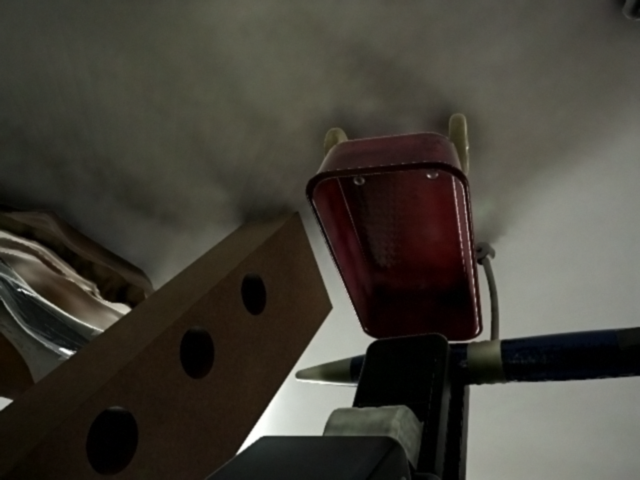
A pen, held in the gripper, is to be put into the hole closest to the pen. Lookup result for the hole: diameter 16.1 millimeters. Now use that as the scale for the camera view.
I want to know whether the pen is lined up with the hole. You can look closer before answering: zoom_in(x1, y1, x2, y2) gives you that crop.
zoom_in(90, 170, 400, 480)
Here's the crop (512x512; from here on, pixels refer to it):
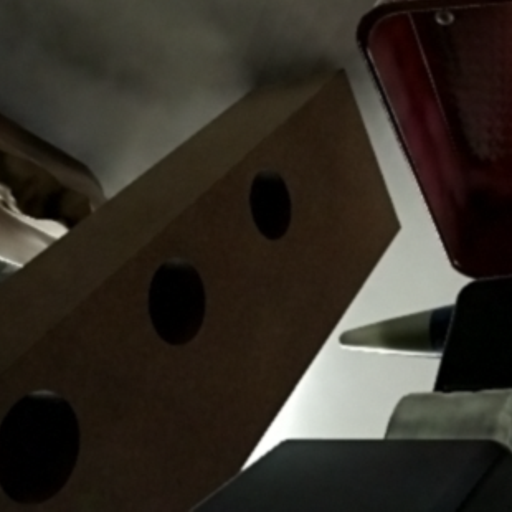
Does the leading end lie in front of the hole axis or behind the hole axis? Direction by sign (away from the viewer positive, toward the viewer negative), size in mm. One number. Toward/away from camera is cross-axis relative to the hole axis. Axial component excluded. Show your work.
Leading end at [342, 340], hole at [178, 301]
Gap along the axis ≈ 30.3 mm
Pushed straight in, it lands at [206, 349]
Its miss has a component of 26.4 px away from the viewer
Scale that way ≈ 3.43 px/mm
Offset = 26.4 / 3.43 = 7.7 mm
Answer: 7.7
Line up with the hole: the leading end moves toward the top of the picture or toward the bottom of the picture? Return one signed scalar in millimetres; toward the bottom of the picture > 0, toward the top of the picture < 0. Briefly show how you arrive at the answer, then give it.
Leading end at [342, 340], hole at [178, 301]
Gap along the axis ≈ 30.3 mm
Pushed straight in, it lands at [206, 349]
Its miss has a component of 50.5 px toward the bottom of the picture
Scale that way ≈ 5.4 px/mm
Offset = 50.5 / 5.4 = 9.4 mm
Answer: -9.4
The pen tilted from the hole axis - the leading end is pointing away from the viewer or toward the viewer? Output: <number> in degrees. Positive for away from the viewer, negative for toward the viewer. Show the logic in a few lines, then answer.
Leading end at [342, 340]
10 mm back along its center line: [392, 336]
If it were straight, that would be at [392, 336]
The difference has a component of 0.1 px away from the viewer
At about 2.65 px/mm, that's 0.1 / 2.65 = 0.0 mm
Its rear end leans asin(0.0 / 10) = 0° that way
Answer: 0
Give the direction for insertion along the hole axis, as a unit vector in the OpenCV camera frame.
[-0.88, 0.17, 0.44]
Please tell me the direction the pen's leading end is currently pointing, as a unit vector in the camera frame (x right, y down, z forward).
[-0.88, 0.17, 0.44]
